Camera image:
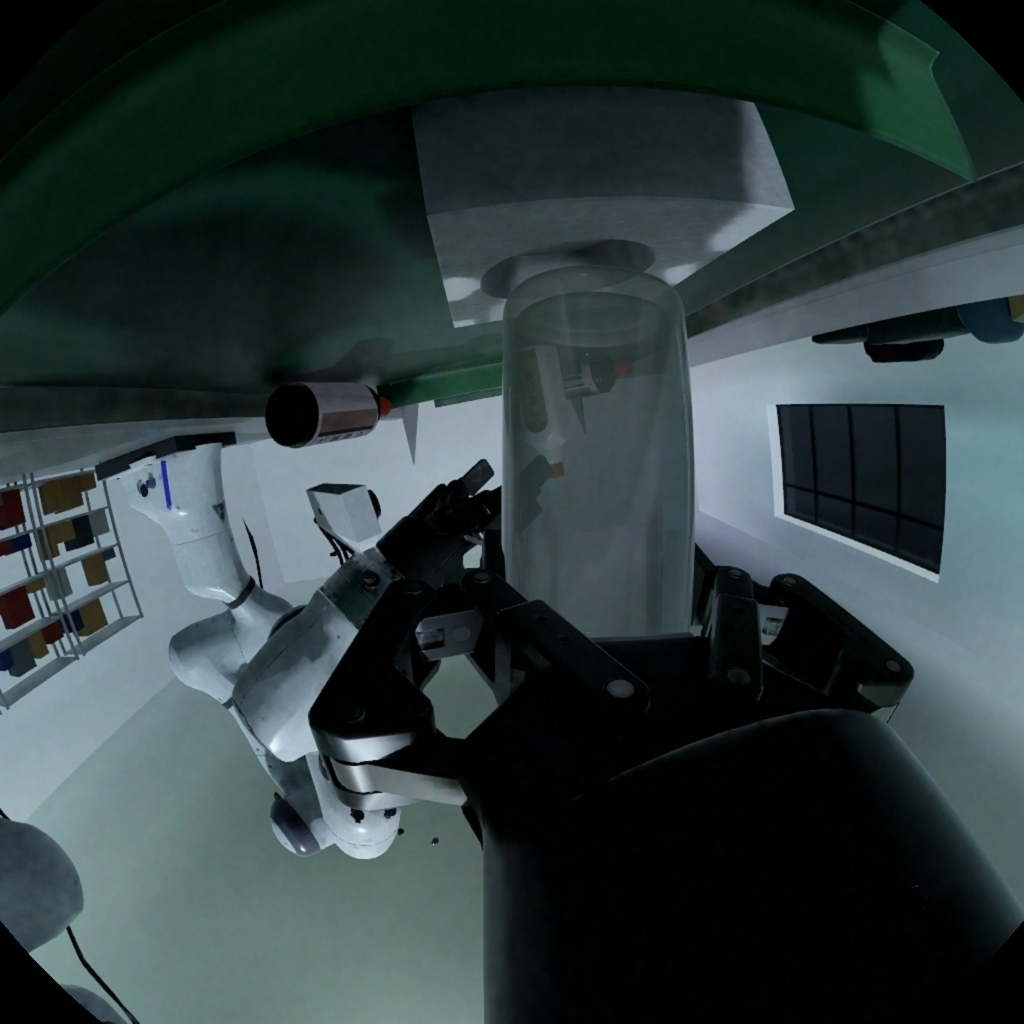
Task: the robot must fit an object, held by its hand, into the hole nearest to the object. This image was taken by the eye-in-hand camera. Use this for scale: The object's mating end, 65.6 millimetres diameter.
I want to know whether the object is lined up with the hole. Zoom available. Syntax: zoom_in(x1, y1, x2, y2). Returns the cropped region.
zoom_in(280, 130, 880, 730)
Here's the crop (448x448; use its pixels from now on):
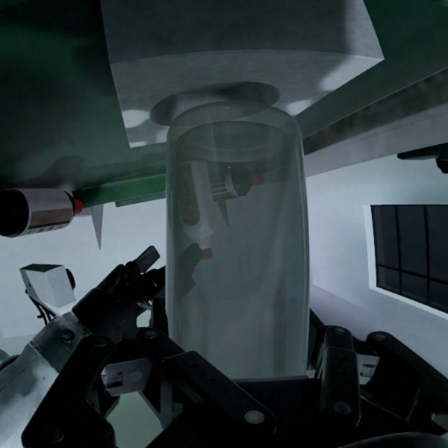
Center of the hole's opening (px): (215, 106)
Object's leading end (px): (233, 131)
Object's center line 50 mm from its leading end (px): (236, 228)
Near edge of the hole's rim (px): (208, 83)
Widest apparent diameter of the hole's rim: 133 px
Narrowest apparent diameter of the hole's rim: 39 px
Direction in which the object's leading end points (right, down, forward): [0.00, -1.00, -0.01]
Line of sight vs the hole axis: 73°
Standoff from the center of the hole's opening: 14 mm
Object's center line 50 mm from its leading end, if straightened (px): (250, 228)
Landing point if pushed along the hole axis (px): (227, 104)
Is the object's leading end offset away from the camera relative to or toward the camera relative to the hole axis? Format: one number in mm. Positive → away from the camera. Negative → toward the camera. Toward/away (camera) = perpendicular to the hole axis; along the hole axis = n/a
0
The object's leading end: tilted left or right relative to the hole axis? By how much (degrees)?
Right, 7°
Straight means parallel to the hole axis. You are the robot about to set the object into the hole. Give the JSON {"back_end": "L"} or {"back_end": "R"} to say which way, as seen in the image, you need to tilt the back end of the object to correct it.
{"back_end": "R"}
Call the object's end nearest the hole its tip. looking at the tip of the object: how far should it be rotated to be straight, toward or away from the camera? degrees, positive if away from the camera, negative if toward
-13°
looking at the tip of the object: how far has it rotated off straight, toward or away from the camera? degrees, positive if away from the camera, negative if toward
+13°
